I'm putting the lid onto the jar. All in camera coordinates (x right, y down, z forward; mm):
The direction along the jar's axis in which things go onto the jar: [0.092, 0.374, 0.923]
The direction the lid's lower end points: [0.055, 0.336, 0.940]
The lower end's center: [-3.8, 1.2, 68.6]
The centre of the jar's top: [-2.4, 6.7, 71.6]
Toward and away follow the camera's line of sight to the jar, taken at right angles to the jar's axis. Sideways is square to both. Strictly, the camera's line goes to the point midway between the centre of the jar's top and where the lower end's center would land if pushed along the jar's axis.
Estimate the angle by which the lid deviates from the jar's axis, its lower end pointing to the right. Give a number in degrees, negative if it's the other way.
-1

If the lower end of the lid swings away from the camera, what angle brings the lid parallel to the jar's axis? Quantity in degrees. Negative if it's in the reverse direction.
-3

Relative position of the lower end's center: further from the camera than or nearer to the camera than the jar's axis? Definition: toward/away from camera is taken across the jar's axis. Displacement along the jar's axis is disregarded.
Further
